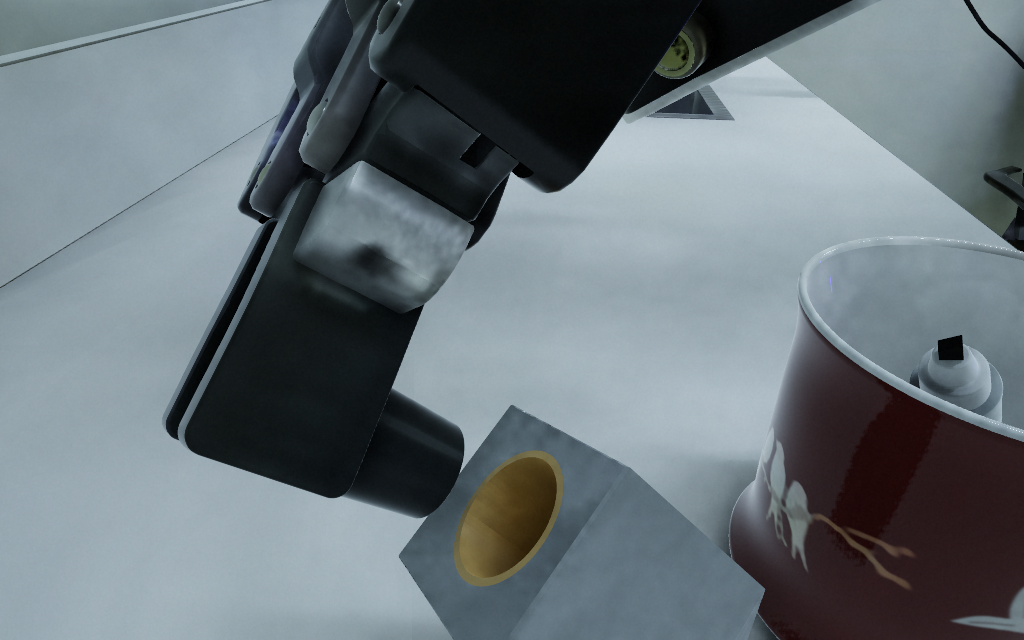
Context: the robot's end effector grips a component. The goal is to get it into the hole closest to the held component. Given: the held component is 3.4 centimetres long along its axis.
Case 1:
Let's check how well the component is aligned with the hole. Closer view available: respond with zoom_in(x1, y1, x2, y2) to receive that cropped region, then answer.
zoom_in(290, 350, 580, 640)
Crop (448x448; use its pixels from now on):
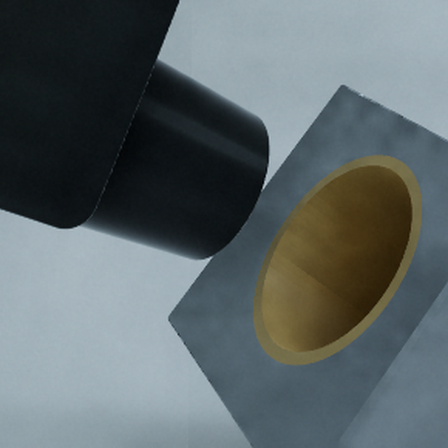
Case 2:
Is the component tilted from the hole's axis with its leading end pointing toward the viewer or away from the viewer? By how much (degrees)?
away, 2°
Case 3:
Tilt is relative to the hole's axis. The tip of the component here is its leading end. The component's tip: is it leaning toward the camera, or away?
away
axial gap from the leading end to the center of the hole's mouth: 14 mm
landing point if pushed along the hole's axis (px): (310, 248)
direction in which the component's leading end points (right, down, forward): [0.74, 0.45, 0.50]
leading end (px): (223, 185)
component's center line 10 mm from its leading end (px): (147, 153)
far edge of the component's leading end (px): (193, 163)
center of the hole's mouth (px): (334, 253)
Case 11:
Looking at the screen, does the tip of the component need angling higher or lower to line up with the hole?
Lower
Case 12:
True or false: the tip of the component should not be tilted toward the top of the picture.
True
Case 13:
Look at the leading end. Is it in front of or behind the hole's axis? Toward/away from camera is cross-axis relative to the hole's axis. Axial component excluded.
behind
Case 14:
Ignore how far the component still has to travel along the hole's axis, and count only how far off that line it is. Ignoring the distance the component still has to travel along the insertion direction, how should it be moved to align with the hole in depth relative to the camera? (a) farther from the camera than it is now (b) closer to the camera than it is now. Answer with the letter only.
b
